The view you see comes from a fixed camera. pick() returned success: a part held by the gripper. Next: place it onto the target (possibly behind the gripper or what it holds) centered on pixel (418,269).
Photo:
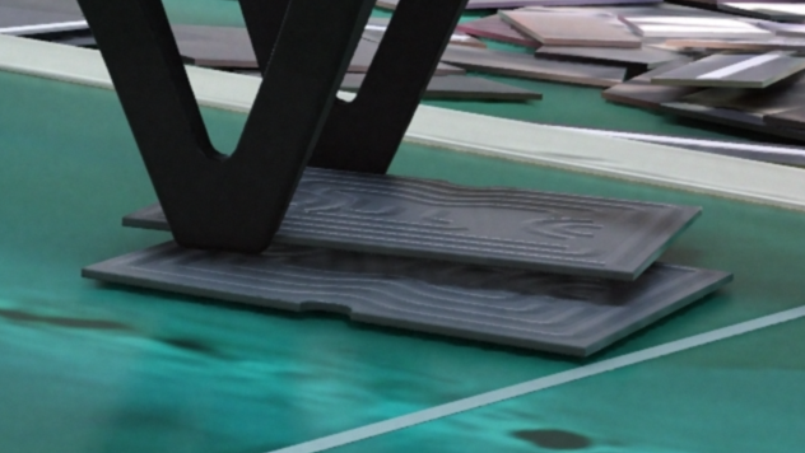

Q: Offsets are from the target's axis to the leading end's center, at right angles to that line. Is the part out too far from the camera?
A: Yes
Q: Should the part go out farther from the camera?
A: No
